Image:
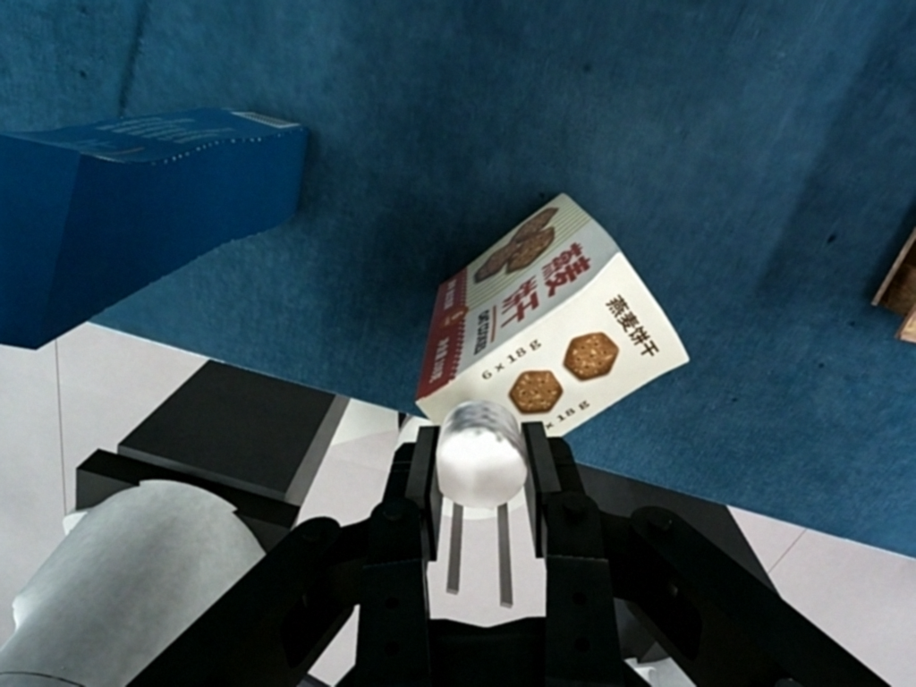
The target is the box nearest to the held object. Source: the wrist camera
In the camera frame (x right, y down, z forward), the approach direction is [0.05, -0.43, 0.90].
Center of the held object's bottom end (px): (480, 431)
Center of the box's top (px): (521, 402)
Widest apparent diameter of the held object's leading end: 77 px
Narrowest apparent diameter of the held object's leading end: 64 px
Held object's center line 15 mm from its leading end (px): (479, 460)
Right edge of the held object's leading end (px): (519, 430)
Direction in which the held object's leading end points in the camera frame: [0.06, -0.43, 0.90]
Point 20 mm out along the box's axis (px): (525, 433)
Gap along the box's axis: 31 mm
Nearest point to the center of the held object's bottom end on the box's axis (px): (527, 451)
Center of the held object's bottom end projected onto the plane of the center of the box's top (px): (481, 384)
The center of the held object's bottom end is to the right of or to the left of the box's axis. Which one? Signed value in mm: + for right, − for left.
-15
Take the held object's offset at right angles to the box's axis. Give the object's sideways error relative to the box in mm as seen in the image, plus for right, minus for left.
-15 mm
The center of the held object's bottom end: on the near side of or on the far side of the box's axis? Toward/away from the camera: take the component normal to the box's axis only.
Near side
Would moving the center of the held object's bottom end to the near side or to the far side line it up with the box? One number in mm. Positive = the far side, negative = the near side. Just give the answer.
9
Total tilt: 1 deg
